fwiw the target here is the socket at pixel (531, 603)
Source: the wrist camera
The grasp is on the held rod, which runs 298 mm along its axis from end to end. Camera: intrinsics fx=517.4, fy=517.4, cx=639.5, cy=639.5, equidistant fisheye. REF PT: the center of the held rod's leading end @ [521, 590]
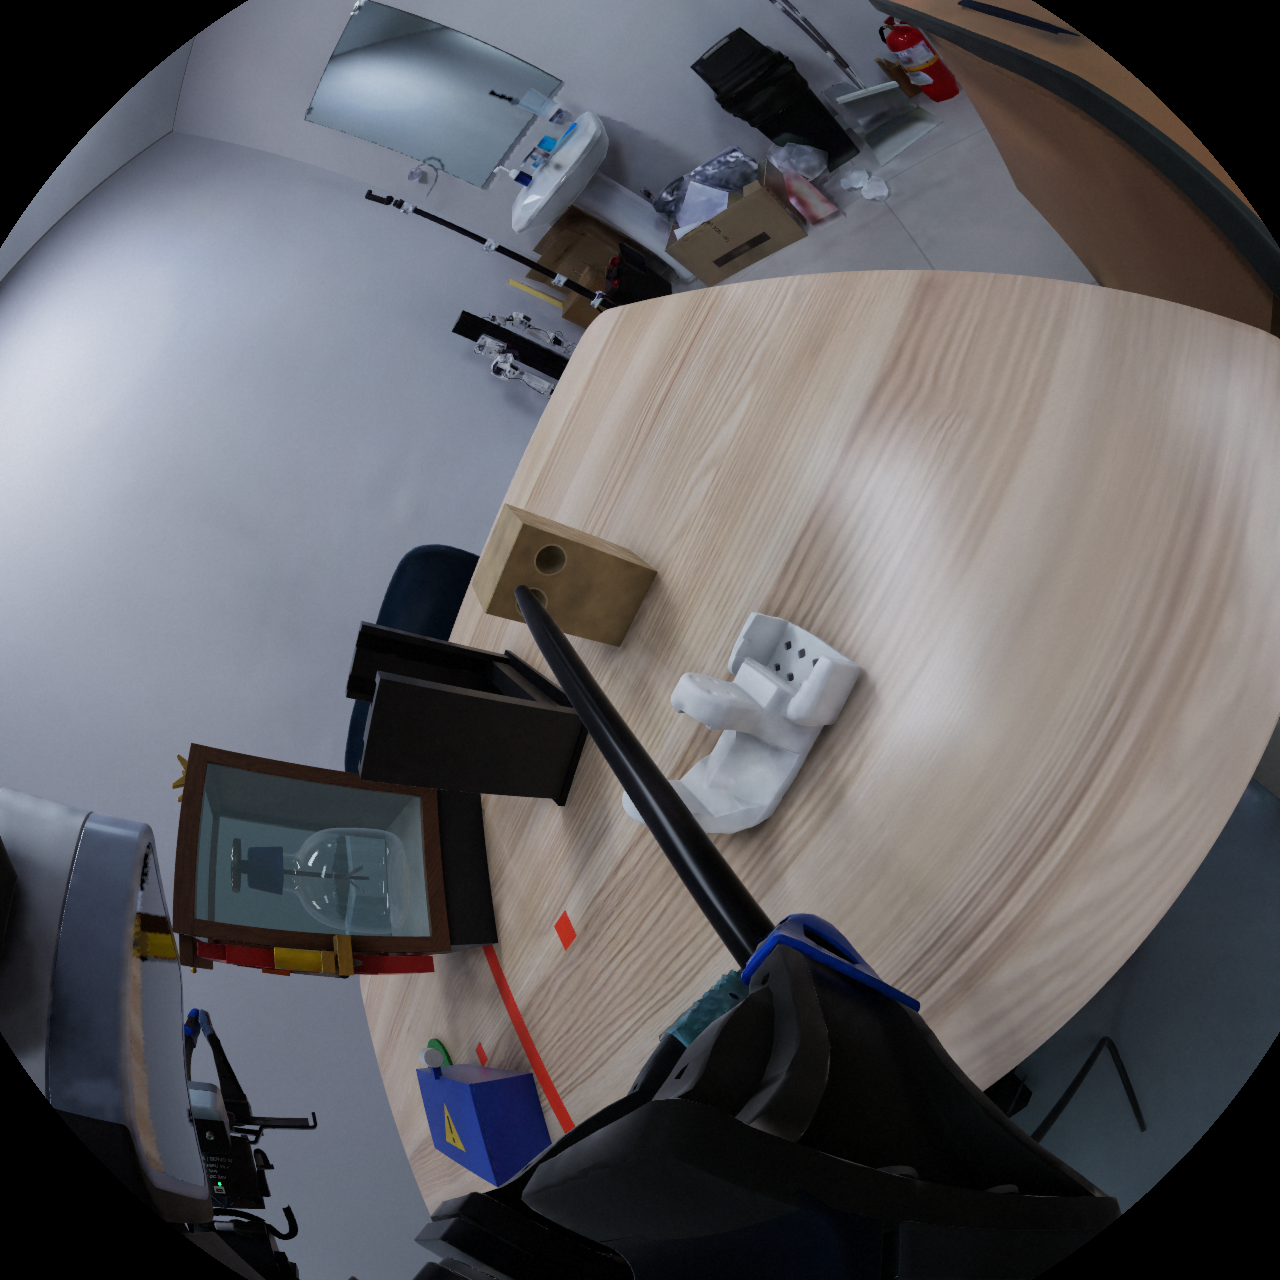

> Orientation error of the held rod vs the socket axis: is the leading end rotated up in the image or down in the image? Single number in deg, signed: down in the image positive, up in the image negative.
1
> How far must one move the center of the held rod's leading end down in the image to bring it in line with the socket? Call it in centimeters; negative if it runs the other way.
1.66
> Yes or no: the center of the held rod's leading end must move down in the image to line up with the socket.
yes
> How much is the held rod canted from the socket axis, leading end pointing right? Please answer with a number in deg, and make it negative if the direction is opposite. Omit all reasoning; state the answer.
1
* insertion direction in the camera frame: [-0.45, -0.48, 0.75]
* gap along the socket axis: 1.59 cm
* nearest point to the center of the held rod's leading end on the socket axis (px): [540, 616]
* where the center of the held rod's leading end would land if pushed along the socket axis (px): [513, 577]
